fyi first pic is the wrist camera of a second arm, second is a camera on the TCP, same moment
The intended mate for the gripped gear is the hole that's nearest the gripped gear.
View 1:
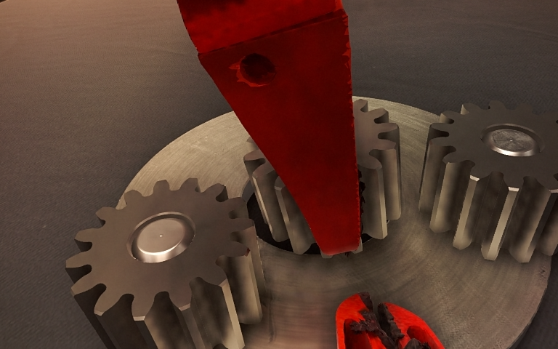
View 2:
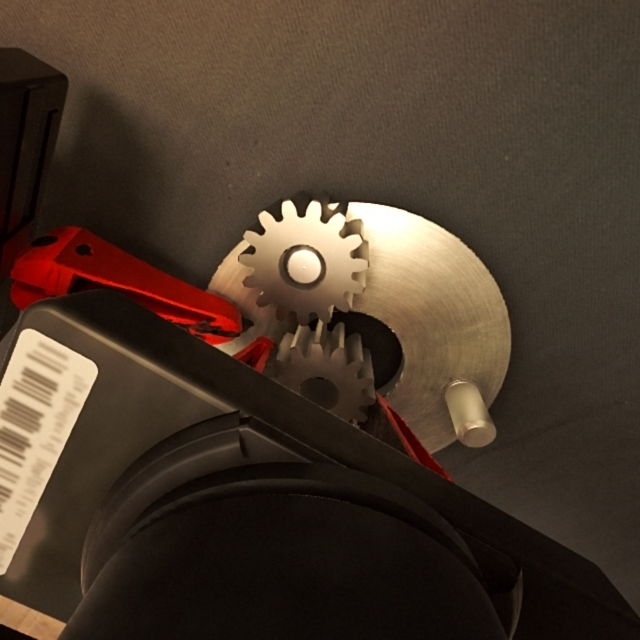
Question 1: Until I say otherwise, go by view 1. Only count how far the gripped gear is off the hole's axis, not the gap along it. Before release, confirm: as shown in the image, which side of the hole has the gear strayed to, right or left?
Right
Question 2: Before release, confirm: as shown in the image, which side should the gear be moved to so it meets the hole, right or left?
Left
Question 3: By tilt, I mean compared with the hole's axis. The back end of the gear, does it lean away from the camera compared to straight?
No
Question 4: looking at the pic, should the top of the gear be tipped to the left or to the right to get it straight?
right
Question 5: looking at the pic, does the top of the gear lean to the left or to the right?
left
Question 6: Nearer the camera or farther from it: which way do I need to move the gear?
Farther from it.
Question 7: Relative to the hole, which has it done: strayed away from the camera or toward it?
toward
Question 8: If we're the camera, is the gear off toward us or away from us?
toward us
